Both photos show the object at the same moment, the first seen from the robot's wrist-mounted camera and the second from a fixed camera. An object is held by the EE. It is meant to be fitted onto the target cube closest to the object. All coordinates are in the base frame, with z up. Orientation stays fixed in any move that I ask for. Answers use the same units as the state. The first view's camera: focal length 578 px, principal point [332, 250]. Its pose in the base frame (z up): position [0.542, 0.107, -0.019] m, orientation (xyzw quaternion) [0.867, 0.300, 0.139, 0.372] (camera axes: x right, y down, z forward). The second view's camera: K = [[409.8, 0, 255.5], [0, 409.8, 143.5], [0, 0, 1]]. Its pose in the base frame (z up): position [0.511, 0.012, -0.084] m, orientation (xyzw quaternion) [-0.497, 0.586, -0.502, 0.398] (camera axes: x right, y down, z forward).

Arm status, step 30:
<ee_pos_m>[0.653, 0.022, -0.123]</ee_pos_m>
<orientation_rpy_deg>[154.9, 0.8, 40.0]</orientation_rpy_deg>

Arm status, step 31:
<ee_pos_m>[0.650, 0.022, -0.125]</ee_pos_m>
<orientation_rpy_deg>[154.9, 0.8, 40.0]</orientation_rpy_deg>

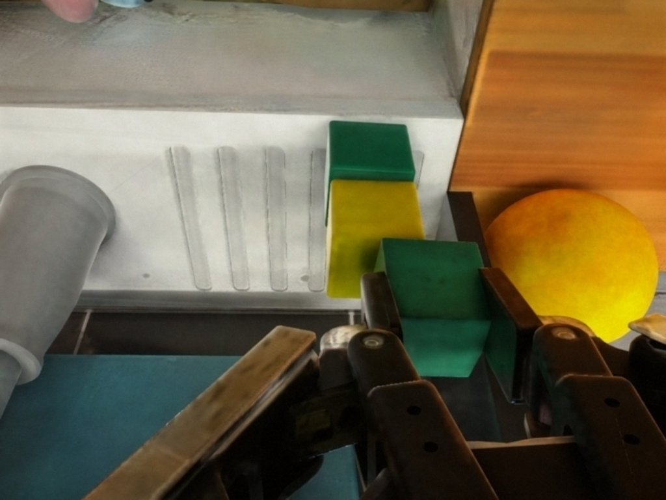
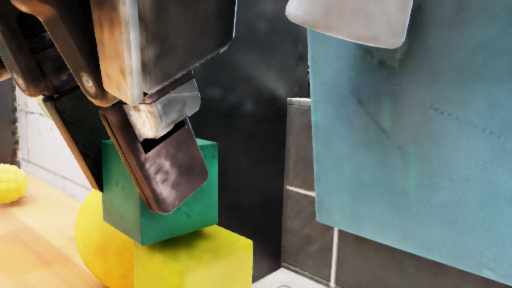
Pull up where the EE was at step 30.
[0.653, 0.022, -0.123]
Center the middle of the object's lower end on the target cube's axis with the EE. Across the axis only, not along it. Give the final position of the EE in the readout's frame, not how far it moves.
[0.641, 0.011, -0.125]
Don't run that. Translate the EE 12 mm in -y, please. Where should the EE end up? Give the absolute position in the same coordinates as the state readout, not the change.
[0.650, 0.010, -0.125]
